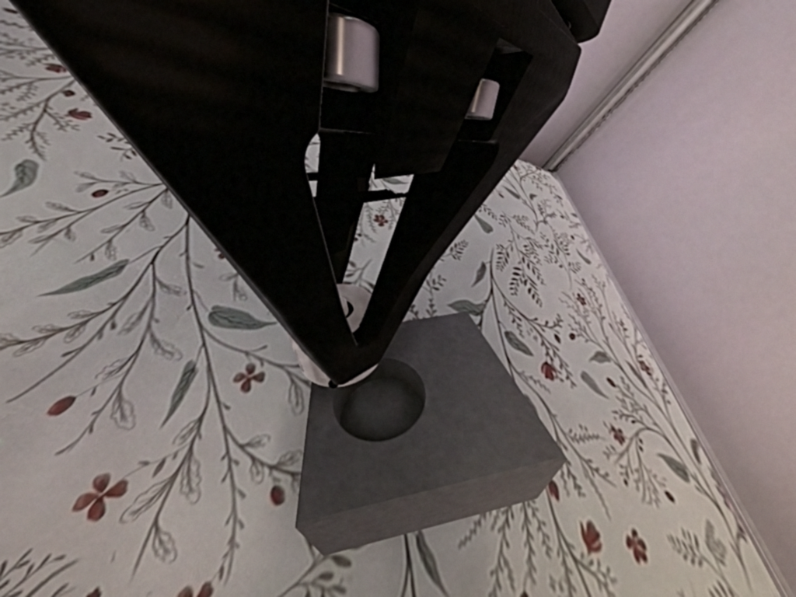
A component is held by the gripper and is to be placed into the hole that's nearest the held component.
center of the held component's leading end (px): (342, 350)
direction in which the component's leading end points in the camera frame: [0.03, 0.78, 0.62]
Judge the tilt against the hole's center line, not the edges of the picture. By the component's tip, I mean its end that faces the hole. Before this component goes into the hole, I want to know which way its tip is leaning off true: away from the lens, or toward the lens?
Away from the lens
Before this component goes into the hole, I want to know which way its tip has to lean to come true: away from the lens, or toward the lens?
Toward the lens
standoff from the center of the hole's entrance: 6.1 mm
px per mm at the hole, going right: 3.2
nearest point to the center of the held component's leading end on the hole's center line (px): (377, 381)
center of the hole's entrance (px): (379, 393)
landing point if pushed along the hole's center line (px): (345, 362)
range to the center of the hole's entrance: 8.4 cm
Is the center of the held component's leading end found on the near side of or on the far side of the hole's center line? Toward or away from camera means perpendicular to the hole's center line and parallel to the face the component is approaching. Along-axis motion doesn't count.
far side
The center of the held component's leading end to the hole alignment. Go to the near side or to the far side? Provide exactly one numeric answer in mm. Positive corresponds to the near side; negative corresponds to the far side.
16.2
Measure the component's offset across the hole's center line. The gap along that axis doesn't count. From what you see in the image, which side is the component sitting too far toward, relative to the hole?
The left
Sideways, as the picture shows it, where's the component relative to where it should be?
Too far left
